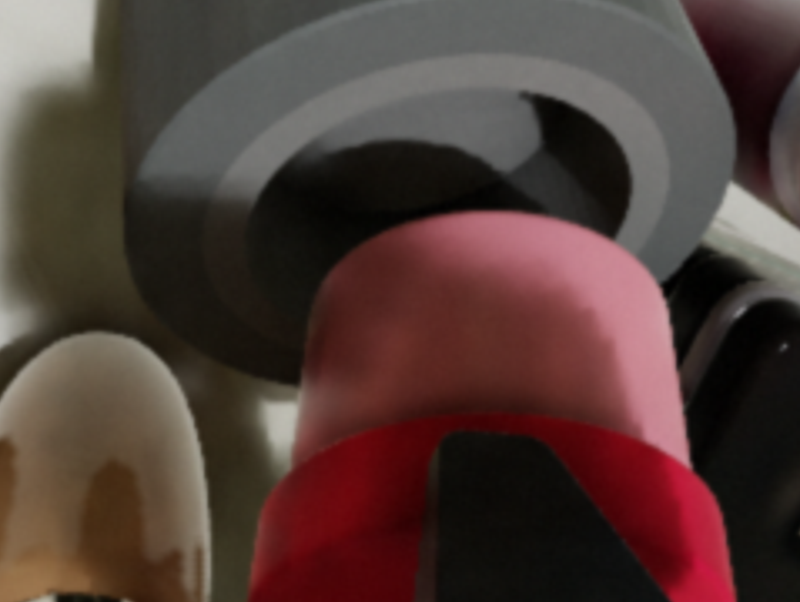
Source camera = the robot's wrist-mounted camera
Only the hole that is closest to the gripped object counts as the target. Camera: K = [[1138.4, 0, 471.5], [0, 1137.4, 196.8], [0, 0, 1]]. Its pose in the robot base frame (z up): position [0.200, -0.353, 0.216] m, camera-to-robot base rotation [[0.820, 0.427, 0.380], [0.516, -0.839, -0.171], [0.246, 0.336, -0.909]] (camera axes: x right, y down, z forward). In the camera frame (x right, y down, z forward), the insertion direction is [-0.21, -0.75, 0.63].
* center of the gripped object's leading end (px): (488, 328)
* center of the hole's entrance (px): (442, 230)
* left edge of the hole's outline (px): (252, 279)
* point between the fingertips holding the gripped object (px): (414, 578)
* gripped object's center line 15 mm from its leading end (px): (489, 420)
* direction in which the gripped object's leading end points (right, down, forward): [0.01, -0.72, 0.70]
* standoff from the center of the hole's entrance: 9.7 mm
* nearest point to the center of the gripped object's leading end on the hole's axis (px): (457, 287)
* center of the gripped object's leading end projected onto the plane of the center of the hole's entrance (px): (474, 272)

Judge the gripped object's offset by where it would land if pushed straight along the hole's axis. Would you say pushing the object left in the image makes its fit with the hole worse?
No

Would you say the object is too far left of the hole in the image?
No

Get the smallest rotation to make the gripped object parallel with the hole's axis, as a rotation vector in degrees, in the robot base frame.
[-3, 11, 6]

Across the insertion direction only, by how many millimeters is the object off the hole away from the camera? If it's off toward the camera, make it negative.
+11.4 mm

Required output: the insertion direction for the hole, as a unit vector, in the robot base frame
[-0.25, 0.42, -0.87]

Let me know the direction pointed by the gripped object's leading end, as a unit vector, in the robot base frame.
[-0.04, 0.48, -0.87]

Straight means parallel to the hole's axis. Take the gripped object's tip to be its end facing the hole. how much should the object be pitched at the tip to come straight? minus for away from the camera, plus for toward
+6°

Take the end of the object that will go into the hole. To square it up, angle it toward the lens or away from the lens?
Toward the lens

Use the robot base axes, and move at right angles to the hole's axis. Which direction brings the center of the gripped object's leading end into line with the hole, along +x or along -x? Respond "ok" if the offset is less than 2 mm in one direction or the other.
-x
